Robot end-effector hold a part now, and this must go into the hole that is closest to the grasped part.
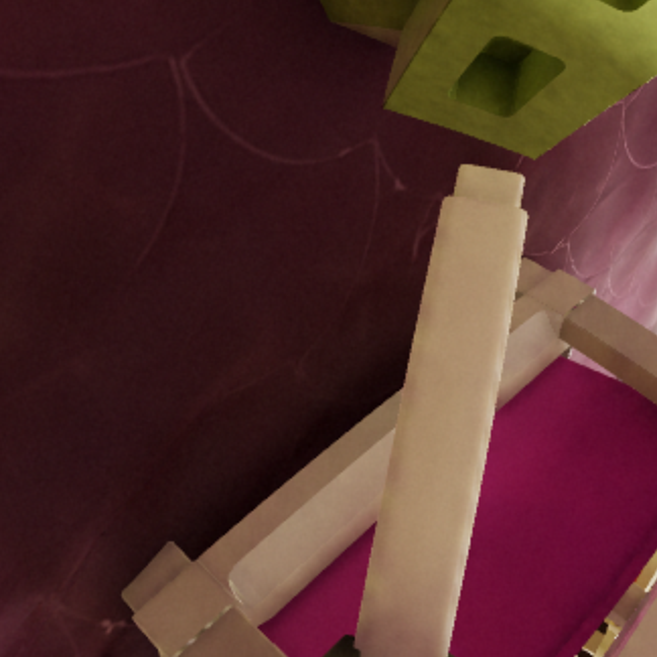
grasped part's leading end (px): (488, 201)
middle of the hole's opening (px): (503, 80)
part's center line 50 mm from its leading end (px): (455, 375)
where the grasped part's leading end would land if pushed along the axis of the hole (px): (510, 80)
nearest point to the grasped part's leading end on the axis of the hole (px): (480, 201)
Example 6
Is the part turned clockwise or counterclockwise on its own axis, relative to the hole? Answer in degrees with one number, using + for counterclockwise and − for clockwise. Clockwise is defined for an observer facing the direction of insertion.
21
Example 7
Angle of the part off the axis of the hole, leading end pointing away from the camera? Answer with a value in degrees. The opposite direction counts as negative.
6
